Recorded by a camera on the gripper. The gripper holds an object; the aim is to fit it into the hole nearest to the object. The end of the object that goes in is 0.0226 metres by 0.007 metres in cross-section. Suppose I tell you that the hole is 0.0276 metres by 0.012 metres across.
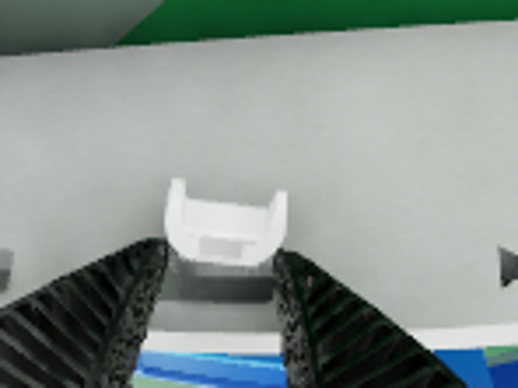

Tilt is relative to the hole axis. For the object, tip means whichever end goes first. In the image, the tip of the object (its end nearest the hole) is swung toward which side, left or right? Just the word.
left
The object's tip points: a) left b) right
a
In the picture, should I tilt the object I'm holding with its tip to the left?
No
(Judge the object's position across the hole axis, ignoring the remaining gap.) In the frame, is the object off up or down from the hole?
up
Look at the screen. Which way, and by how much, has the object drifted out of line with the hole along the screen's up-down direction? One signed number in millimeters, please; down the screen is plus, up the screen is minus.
-3.6 mm
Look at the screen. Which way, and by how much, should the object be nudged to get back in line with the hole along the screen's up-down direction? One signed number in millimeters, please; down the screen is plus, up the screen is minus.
+3.6 mm
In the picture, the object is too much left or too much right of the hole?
Too much right
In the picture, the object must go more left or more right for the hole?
More left
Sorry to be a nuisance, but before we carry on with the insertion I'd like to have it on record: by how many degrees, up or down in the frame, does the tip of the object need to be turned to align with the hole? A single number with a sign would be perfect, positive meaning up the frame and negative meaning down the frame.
-3°
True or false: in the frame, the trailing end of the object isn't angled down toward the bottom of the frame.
False
